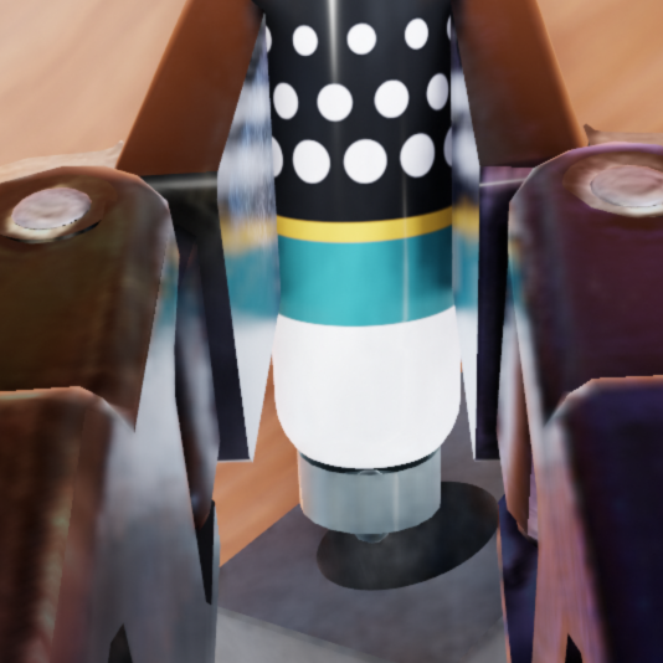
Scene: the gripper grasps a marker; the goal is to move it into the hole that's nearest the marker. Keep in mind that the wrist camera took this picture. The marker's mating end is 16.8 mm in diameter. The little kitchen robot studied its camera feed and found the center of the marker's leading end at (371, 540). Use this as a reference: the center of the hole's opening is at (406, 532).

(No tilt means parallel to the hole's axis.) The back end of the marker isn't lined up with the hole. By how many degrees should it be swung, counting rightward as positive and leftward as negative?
-15°

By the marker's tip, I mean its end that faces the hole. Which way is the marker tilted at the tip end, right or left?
Left

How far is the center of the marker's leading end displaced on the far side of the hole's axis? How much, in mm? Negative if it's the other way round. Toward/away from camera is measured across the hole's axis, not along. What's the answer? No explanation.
-1.6

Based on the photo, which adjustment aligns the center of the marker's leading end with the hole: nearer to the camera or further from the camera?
Further

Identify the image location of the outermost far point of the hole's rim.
(390, 491)

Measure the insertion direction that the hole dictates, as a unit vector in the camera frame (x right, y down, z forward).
[0.32, 0.86, 0.39]

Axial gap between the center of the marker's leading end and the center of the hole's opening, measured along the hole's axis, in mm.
1.4 mm

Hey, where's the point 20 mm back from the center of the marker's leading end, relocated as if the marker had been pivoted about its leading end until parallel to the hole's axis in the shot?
(305, 353)

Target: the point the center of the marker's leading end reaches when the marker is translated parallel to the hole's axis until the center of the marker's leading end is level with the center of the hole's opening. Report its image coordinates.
(375, 552)
